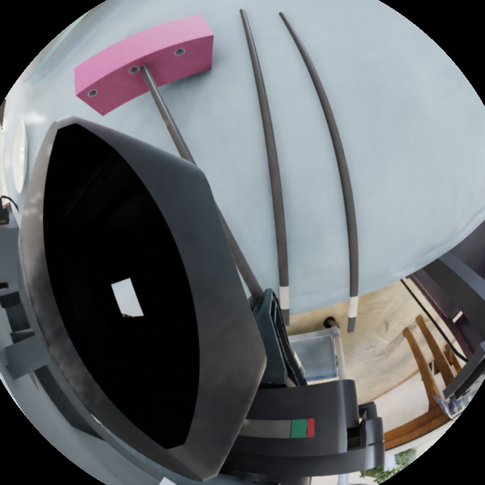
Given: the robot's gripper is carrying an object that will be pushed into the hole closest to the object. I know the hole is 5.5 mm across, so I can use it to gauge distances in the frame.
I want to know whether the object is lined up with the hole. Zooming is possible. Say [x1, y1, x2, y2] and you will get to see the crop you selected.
[100, 20, 200, 120]
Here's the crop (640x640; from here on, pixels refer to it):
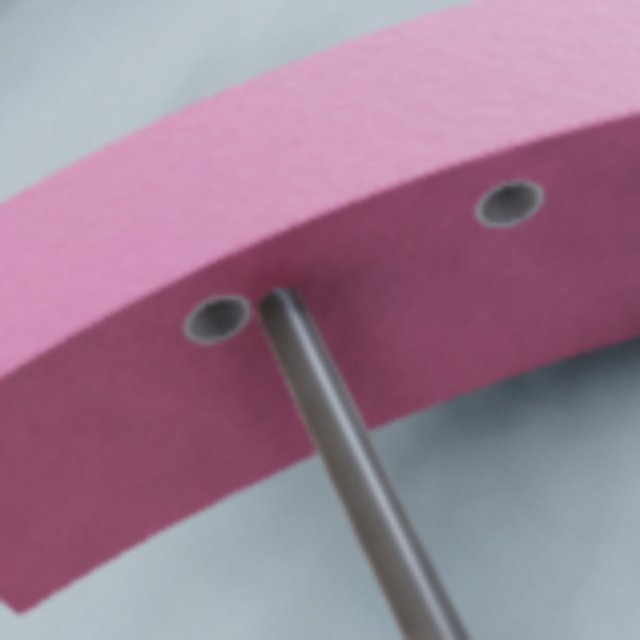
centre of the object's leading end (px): [275, 298]
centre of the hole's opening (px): [217, 319]
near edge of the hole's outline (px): [212, 301]
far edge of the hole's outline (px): [223, 336]
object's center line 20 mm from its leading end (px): [339, 434]
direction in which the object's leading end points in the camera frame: [-0.43, -0.85, -0.32]
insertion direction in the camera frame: [-0.36, -0.90, -0.25]
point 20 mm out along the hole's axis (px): [256, 457]
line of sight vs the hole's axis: 45°
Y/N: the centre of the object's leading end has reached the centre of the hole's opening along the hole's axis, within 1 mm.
yes
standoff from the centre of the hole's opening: 0.8 mm
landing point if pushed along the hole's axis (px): [273, 293]
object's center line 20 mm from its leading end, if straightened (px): [318, 435]
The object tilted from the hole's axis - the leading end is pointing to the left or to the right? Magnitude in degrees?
5° left
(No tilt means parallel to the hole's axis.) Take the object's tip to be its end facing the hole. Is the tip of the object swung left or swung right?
It's swung left.
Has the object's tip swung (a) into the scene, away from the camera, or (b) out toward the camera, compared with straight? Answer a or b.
b
